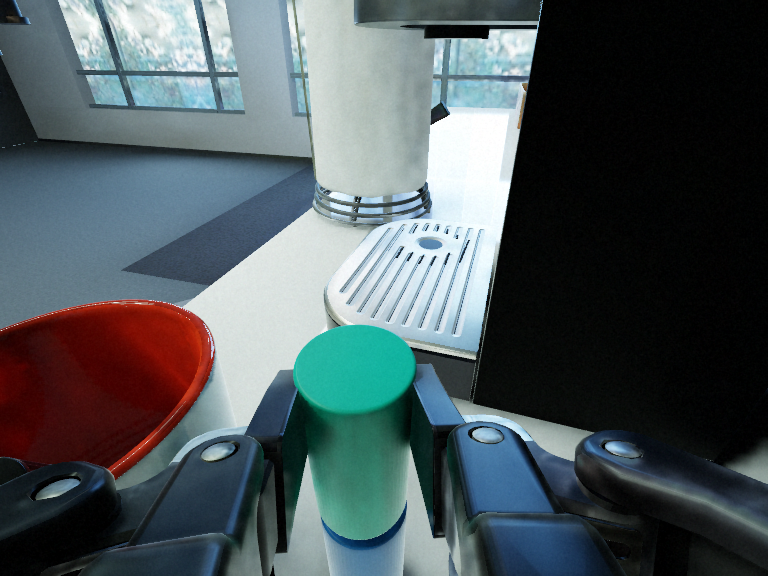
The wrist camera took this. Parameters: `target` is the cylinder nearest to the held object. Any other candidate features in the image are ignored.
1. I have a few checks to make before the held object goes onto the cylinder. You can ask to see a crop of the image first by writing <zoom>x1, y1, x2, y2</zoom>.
<zoom>220, 276, 520, 576</zoom>
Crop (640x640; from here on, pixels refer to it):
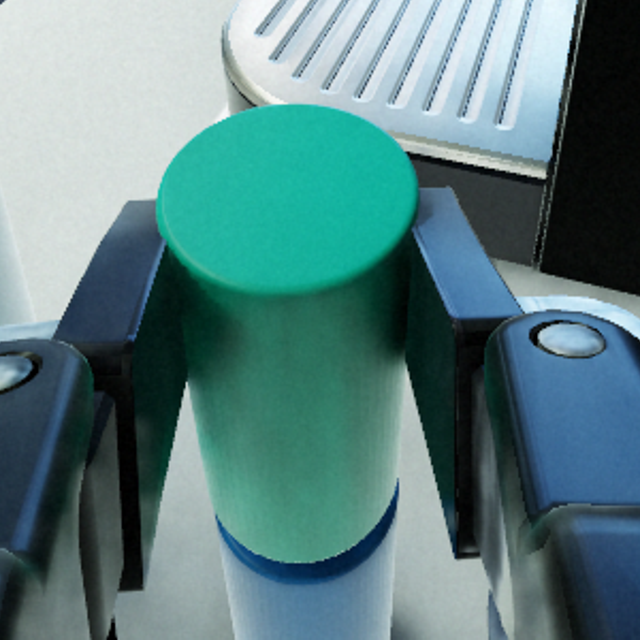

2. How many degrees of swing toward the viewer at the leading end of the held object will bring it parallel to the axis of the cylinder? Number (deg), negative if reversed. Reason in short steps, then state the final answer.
If it were straight, the held object would be seen about 30° from end-on
It's seen about 27° from end-on
Its upper end leans 30 - 27 = 3° toward the viewer, so its leading end points away from the viewer
Answer: 3

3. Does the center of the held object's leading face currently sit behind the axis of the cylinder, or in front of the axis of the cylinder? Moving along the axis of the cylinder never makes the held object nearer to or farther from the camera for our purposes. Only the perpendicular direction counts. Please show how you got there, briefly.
Leading end at [303, 458], cylinder at [306, 478]
Gap along the axis ≈ 6.9 mm
Pushed straight on, it lands at [304, 483]
Its miss has a component of 4.9 px toward the viewer
Scale that way ≈ 6.36 px/mm
Offset = 4.9 / 6.36 = 0.8 mm
Answer: In front

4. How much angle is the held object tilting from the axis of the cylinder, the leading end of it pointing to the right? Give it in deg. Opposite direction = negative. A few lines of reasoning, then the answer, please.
Leading end at [303, 458]
50 mm back along its center line: [291, 238]
If it were straight, that would be at [288, 224]
The difference has a component of 1.9 px to the right
At about 8.43 px/mm, that's 1.9 / 8.43 = 0.2 mm
Its upper end leans asin(0.2 / 50) = 0° that way
Answer: 0
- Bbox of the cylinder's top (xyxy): [212, 393, 399, 582]
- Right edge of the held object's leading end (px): [398, 448]
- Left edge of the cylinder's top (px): [211, 489]
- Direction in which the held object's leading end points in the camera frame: [-0.01, 0.82, 0.57]
